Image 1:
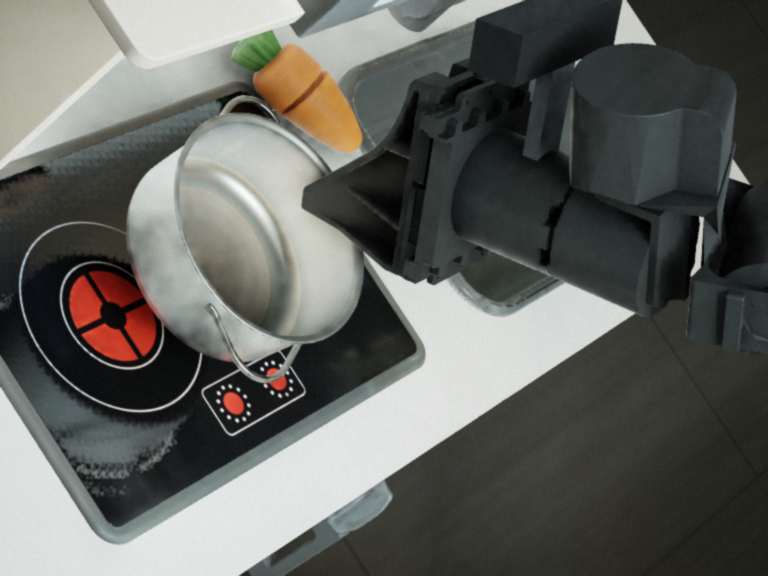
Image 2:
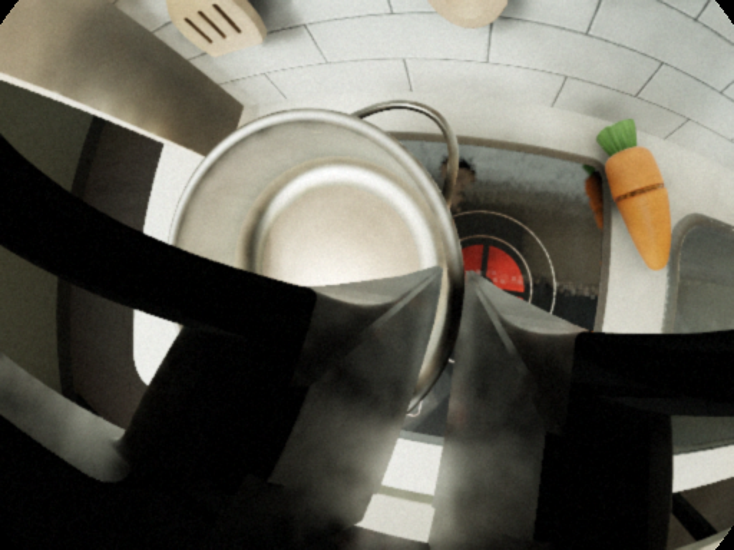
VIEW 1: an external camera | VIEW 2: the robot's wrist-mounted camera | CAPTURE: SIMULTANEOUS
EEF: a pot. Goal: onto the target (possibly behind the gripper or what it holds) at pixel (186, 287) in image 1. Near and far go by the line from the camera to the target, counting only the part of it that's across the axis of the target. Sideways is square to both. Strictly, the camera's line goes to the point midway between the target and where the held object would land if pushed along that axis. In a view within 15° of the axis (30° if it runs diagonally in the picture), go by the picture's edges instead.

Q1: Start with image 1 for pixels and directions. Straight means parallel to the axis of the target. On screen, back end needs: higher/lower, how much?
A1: Higher, 8°
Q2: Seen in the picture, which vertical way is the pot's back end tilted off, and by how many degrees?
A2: Down, 8°
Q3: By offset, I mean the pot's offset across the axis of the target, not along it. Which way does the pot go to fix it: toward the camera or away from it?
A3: Away from the camera, 17.9 mm.
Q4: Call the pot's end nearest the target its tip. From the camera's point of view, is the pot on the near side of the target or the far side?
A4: The near side.
